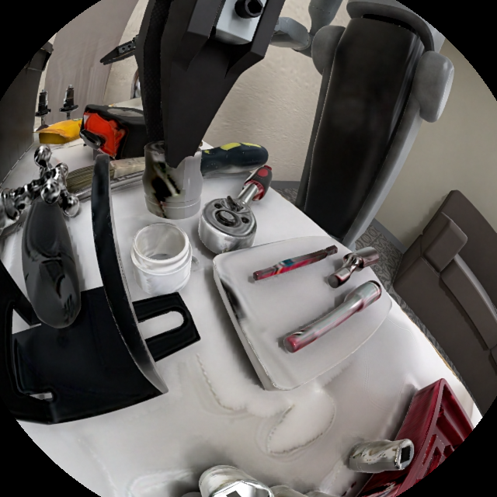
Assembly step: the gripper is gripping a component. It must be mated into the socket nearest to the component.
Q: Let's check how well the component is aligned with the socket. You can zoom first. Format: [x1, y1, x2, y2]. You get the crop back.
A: [100, 140, 260, 300]
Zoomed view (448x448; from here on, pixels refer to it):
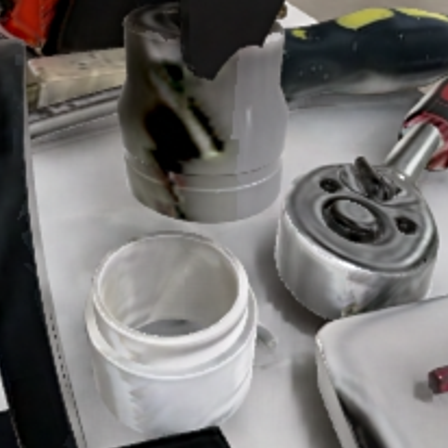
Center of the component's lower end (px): x=203, y=183
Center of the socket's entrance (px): x=169, y=280
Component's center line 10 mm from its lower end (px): x=206, y=115
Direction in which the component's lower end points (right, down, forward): [-0.25, 0.70, 0.67]
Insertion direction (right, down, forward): [-0.31, 0.72, 0.63]
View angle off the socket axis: 48°
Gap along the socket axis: 14.9 mm
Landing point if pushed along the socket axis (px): x=195, y=269
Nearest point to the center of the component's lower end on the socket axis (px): x=173, y=192

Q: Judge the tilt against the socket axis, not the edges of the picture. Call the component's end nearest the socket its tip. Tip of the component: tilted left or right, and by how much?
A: Right by 4°

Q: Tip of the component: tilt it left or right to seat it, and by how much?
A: Left by 4°

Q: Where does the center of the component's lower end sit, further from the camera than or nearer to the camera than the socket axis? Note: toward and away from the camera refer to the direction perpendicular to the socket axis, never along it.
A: Further

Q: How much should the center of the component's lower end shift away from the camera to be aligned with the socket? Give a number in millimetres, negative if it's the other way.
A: -2.7
